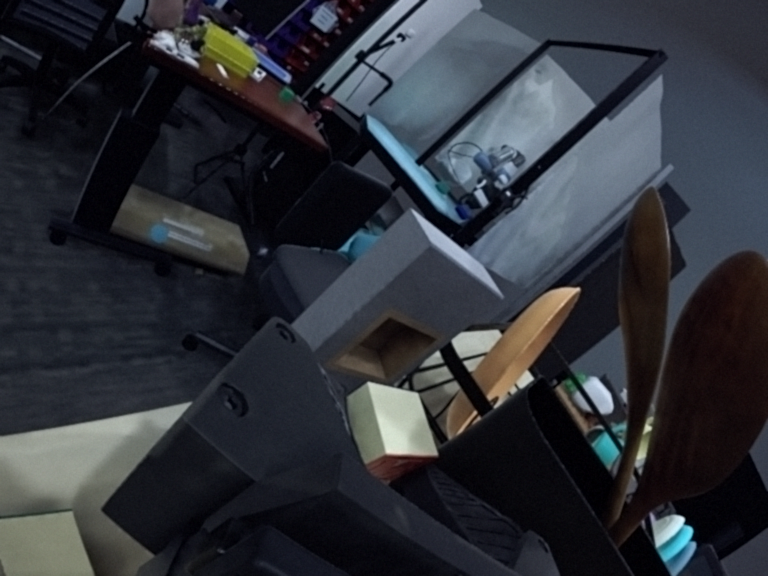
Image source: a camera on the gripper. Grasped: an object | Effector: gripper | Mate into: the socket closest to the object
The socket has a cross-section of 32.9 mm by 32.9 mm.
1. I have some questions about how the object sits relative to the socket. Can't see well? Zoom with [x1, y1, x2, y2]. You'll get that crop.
[260, 260, 500, 500]
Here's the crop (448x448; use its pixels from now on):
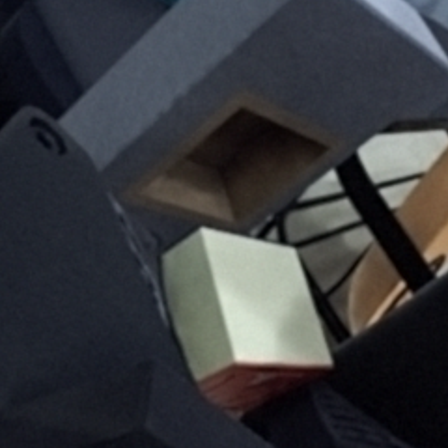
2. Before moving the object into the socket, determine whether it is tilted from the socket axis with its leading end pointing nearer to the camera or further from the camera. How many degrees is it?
2 degrees nearer
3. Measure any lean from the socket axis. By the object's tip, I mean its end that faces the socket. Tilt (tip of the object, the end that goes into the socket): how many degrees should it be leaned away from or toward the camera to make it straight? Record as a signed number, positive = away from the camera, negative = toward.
2°
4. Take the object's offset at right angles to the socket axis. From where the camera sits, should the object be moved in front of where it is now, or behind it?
in front
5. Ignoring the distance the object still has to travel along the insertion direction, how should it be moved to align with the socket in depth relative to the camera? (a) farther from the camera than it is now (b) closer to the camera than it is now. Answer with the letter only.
b
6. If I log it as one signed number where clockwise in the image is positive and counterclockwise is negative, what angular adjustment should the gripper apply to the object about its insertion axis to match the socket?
3°
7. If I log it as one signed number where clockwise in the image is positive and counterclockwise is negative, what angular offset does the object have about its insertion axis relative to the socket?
-3°
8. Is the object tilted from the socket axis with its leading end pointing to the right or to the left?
right
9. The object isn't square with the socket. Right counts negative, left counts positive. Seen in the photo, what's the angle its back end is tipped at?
3°
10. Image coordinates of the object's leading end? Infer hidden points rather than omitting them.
[205, 266]
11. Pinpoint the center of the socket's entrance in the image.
[238, 170]
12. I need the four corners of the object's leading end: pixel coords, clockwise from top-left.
[114, 285], [200, 223], [294, 245], [208, 299]
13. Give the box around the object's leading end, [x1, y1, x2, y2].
[114, 223, 294, 299]
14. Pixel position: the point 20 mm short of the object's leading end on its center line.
[226, 348]
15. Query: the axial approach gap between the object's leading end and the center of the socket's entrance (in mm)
17.7
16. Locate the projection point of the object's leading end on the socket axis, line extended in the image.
[262, 235]
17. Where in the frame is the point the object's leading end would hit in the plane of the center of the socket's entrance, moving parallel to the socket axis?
[184, 201]
